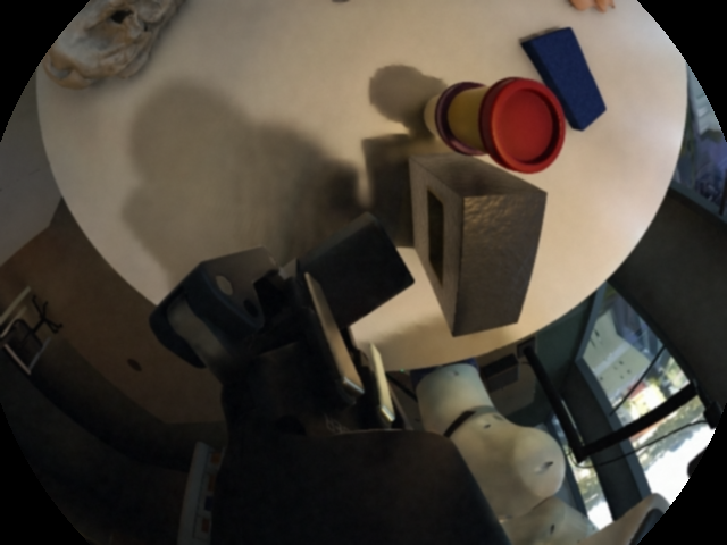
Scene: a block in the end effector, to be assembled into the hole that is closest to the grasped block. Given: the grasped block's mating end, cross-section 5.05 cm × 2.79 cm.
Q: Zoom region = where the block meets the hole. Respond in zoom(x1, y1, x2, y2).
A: zoom(200, 90, 490, 380)
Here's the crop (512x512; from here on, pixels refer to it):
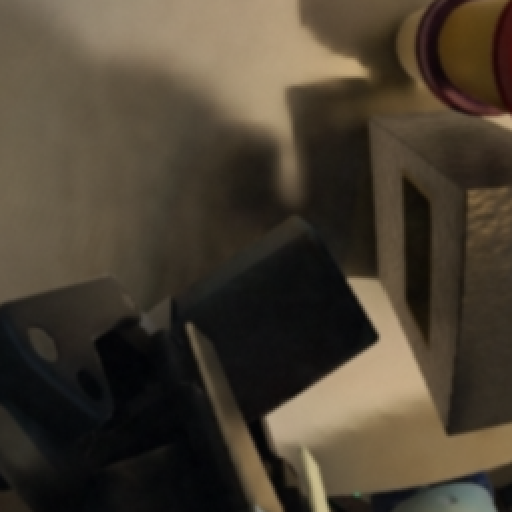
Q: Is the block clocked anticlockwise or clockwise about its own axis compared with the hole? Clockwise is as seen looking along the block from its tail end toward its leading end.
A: Anticlockwise
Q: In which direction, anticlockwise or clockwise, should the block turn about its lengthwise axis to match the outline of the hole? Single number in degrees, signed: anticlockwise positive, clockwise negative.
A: -6
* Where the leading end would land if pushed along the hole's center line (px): (412, 265)
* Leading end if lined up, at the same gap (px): (341, 269)
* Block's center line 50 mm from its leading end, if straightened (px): (204, 295)
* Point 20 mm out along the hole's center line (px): (361, 266)
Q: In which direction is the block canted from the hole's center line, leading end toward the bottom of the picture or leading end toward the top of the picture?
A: Up
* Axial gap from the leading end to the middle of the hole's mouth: 27 mm
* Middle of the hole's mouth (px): (416, 259)
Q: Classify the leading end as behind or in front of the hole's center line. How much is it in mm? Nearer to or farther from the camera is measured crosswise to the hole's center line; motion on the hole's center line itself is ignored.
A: Can't tell exactly from this view: probably between 3 mm behind and 16 mm behind. A closer look or another angle would help.
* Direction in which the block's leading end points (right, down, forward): [0.83, -0.55, -0.05]
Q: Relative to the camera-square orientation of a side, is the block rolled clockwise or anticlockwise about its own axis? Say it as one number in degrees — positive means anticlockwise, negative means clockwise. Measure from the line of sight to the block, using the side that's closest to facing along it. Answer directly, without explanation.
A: -25
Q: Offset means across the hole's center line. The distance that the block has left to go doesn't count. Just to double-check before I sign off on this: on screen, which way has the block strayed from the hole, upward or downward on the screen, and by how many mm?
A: Downward, 2 mm
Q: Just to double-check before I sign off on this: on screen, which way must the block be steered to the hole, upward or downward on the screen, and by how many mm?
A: Upward, 2 mm
